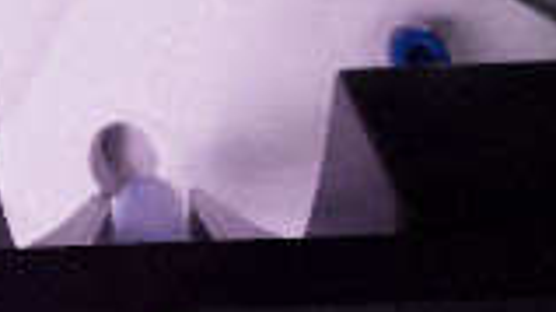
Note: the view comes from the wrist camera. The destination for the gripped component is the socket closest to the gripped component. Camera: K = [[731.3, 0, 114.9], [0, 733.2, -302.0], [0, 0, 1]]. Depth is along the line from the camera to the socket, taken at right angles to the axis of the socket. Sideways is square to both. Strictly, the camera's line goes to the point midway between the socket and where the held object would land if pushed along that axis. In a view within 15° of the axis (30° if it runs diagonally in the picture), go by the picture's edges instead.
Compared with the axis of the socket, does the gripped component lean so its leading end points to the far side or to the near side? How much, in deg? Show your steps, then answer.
Leading end at [150, 219]
10 mm back along its center line: [150, 233]
If it were straight, that would be at [143, 241]
The difference has a component of 10.7 px to the near side
At about 5.55 px/mm, that's 10.7 / 5.55 = 1.9 mm
Its back end leans asin(1.9 / 10) = 11° that way, so its leading end points to the far side
=> 11° to the far side
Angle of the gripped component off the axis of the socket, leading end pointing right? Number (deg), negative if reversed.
-5
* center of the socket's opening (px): [123, 160]
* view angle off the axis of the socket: 20°
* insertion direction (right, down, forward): [0.18, 0.24, 0.95]
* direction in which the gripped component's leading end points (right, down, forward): [0.03, 0.38, 0.92]
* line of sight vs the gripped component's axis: 13°
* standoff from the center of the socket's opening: 24.2 mm
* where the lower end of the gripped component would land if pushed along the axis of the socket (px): [163, 175]
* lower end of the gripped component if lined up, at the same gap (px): [103, 201]
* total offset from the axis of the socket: 10.3 mm
